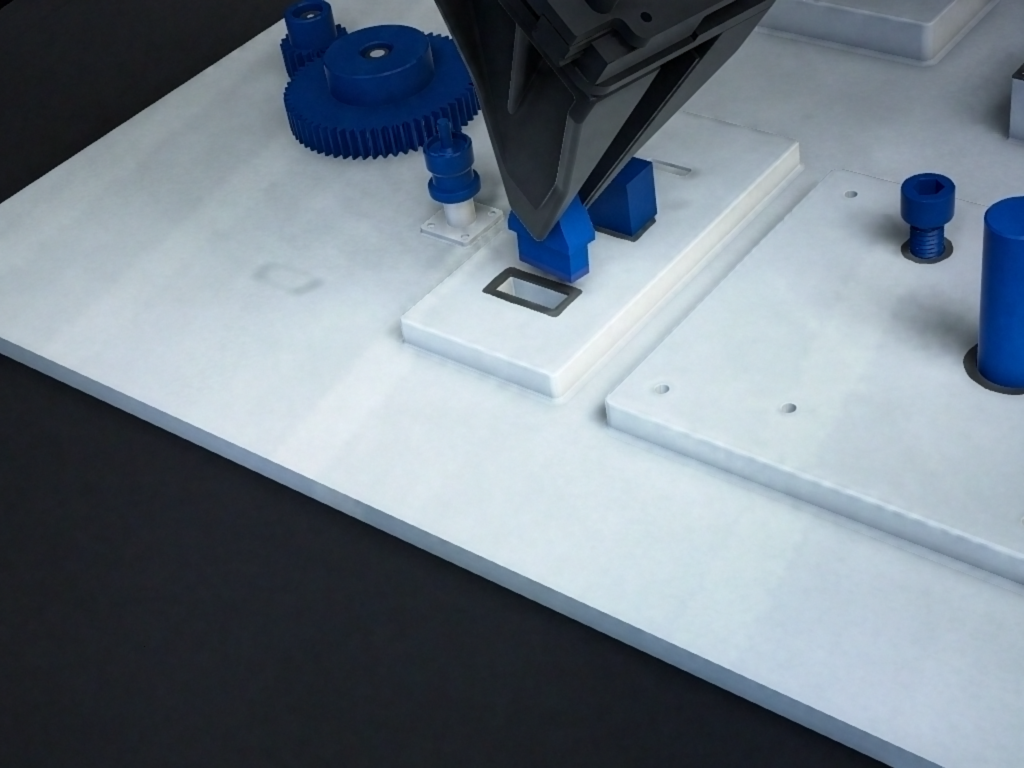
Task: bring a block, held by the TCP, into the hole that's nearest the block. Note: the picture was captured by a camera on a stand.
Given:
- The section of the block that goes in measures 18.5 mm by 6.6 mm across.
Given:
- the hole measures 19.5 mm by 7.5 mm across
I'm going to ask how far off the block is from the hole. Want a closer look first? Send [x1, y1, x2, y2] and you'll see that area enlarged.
[470, 170, 670, 370]
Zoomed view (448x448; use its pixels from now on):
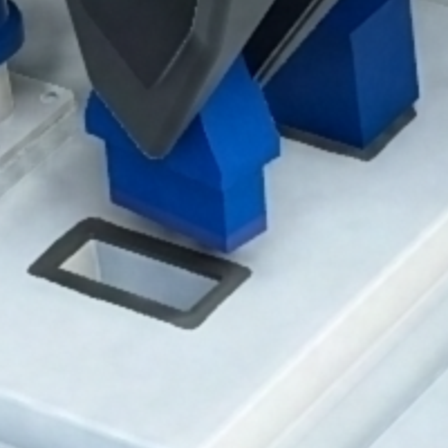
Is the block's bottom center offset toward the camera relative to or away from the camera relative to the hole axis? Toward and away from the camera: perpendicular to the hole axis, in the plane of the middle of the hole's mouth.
away
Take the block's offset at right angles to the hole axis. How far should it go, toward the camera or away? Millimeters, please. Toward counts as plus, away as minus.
+1.9 mm
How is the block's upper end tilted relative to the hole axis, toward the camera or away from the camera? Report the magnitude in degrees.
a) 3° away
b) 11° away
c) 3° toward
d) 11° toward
a
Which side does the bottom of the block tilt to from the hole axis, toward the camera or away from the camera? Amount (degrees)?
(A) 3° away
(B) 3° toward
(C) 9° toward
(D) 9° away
B
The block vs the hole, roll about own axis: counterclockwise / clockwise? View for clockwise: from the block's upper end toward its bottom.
clockwise
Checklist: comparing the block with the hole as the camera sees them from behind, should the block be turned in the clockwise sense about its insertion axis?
No
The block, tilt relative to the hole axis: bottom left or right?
left
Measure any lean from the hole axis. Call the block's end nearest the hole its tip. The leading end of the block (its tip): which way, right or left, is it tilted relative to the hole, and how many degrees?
Left, 3°
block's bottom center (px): (188, 215)
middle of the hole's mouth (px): (137, 271)
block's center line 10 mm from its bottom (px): (182, 139)
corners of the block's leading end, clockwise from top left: (110, 201), (150, 177), (268, 229), (227, 254)
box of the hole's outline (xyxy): [51, 231, 225, 312]
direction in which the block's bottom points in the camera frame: [0.09, 0.81, 0.58]
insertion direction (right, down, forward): [0.14, 0.77, 0.63]
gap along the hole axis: 5.3 mm
